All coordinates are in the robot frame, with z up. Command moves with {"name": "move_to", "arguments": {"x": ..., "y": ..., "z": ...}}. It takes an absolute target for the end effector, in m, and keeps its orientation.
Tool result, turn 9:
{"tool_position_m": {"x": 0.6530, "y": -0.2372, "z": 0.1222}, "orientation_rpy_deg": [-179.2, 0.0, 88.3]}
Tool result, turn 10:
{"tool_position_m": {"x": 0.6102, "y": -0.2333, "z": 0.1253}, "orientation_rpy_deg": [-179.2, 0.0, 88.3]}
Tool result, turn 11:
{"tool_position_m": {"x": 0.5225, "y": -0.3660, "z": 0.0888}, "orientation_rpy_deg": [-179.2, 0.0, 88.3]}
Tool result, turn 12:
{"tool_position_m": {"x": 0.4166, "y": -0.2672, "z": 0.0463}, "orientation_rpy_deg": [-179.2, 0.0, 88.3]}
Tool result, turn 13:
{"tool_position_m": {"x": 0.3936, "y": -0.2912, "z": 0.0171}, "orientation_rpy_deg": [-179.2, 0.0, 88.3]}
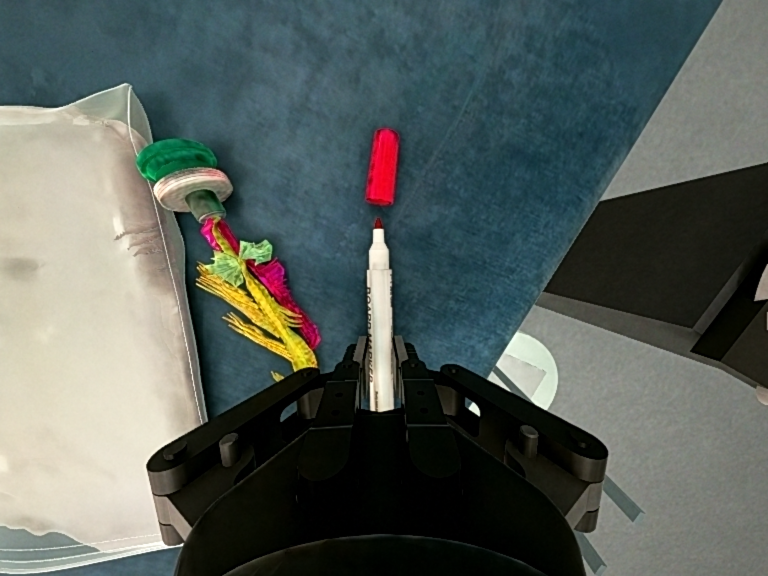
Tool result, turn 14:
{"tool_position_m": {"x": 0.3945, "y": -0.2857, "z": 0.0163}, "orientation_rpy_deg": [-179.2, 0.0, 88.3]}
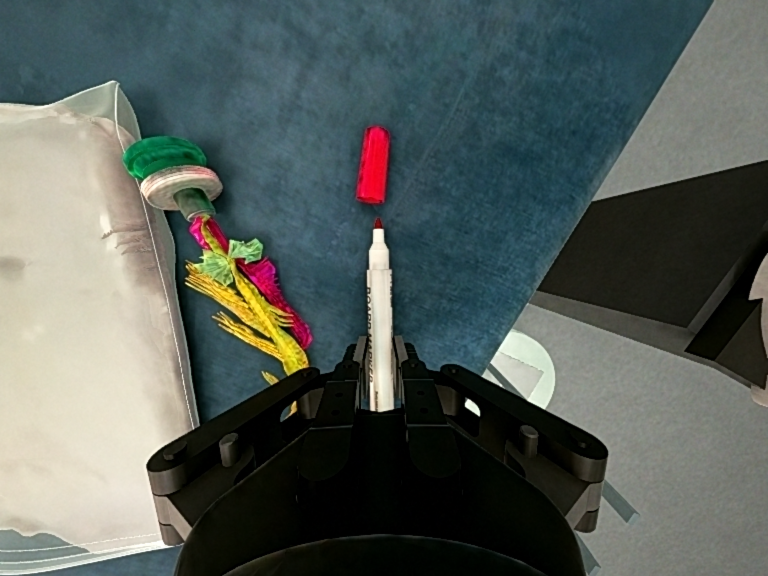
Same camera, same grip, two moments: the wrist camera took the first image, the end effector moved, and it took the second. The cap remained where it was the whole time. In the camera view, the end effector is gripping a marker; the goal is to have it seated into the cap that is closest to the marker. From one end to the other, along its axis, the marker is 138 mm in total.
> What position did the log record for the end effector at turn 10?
{"x": 0.6102, "y": -0.2333, "z": 0.1253}
